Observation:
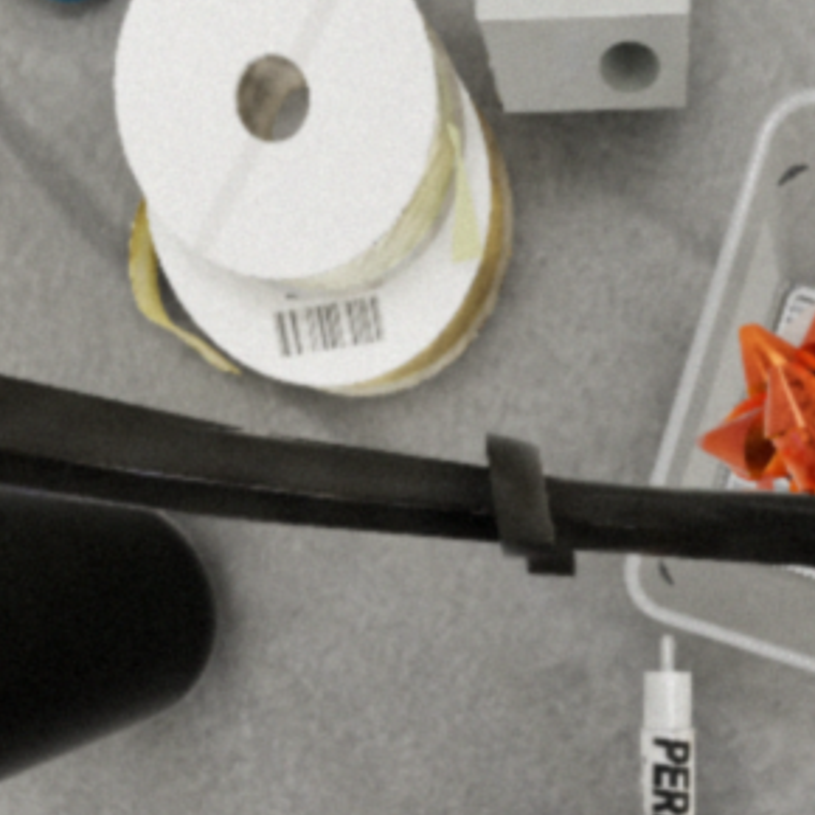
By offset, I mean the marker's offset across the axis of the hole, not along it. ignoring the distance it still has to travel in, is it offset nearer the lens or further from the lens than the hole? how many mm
further from the lens, 17 mm
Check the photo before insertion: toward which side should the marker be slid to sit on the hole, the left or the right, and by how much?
The left, 8 mm
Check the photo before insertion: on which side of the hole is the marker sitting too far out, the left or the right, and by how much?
The right, 8 mm
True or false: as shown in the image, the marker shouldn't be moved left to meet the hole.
False
